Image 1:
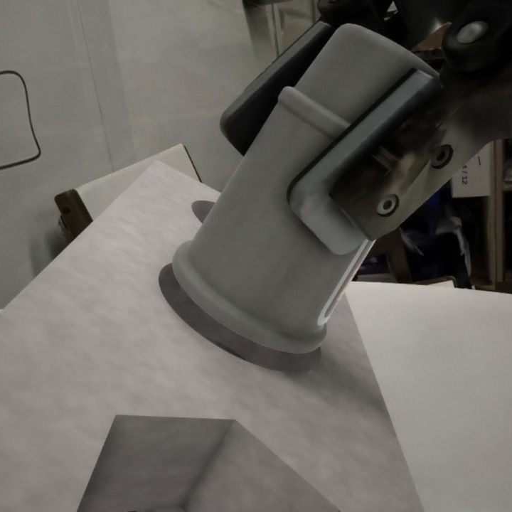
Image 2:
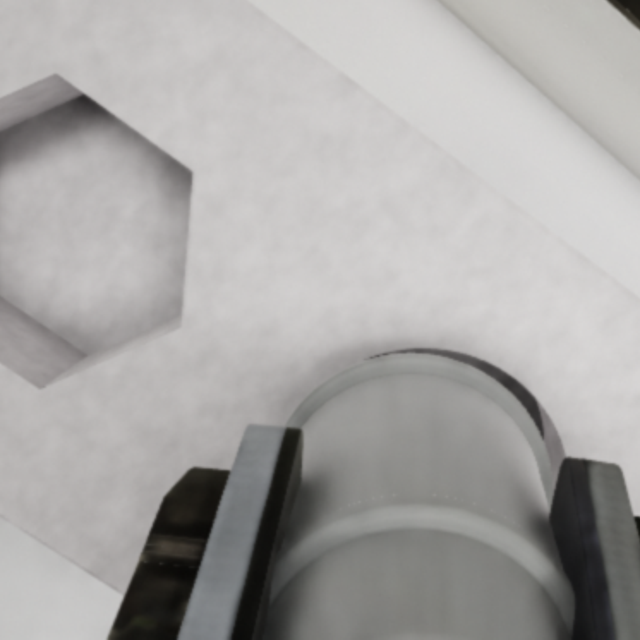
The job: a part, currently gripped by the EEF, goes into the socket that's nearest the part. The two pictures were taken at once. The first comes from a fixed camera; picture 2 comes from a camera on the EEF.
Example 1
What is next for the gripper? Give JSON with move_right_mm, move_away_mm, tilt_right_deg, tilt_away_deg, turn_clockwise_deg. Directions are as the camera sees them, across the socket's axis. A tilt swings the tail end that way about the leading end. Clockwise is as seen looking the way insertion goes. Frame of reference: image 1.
{"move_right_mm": 0.5, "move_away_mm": 3.8, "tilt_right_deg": -1, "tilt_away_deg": 1, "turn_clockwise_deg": 0}

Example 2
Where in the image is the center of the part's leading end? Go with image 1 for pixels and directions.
[247, 299]

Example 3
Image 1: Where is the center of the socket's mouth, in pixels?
[242, 311]

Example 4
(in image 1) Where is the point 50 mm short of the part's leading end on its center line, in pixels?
[347, 130]

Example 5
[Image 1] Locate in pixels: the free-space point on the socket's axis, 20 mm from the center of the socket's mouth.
[278, 250]

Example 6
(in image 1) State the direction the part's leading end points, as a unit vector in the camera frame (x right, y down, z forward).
[-0.48, 0.82, 0.30]

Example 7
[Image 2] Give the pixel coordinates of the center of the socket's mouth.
[421, 494]

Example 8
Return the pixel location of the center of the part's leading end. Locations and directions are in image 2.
[409, 488]

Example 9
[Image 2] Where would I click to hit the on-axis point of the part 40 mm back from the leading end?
[415, 616]

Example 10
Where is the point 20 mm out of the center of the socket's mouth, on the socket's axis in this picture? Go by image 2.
[427, 546]

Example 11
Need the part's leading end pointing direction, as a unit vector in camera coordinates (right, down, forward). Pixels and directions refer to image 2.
[-0.03, -0.16, 0.99]

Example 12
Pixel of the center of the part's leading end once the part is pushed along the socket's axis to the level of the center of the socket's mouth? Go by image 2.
[408, 476]

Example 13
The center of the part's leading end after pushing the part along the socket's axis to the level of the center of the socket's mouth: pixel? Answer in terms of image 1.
[238, 315]
